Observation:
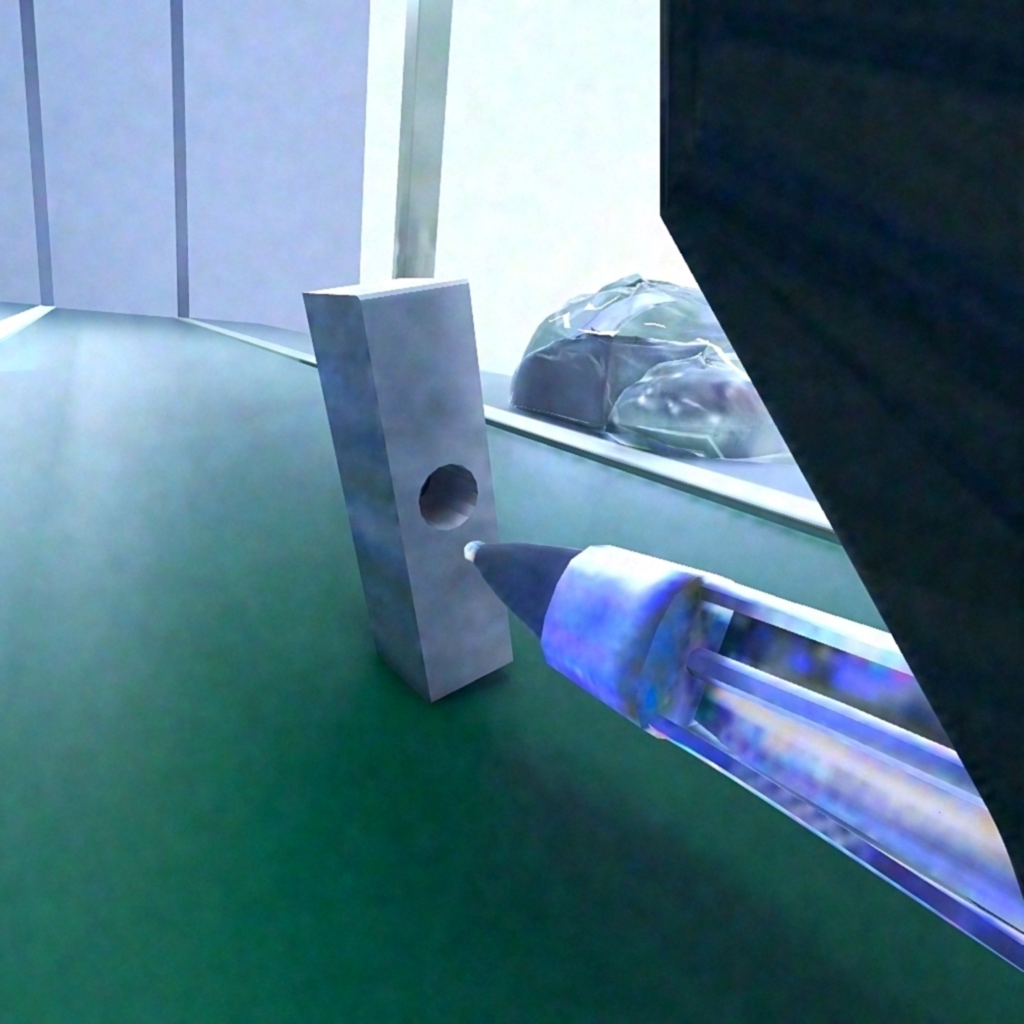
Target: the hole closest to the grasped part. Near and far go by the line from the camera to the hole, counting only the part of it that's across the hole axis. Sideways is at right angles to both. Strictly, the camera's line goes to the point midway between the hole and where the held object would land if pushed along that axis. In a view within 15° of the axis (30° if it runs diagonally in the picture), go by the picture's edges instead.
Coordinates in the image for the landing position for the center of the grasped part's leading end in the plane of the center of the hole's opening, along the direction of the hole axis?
[416, 520]
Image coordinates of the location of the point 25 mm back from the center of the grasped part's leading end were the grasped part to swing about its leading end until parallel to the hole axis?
[555, 597]
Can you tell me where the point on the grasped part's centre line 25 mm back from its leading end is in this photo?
[559, 593]
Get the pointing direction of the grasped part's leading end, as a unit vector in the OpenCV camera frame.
[-0.61, -0.23, 0.76]
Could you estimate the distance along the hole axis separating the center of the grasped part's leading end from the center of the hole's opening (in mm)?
20
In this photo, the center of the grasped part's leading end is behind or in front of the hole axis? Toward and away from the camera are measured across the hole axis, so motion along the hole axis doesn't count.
in front
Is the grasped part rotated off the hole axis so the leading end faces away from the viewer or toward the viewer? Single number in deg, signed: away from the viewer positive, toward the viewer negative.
-0.9
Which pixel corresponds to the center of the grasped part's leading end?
[469, 549]
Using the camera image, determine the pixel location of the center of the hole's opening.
[449, 497]
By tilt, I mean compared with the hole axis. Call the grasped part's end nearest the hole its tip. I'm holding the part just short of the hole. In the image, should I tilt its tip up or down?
Up
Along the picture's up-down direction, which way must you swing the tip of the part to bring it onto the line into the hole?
Upward
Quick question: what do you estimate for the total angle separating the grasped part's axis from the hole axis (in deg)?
2.1
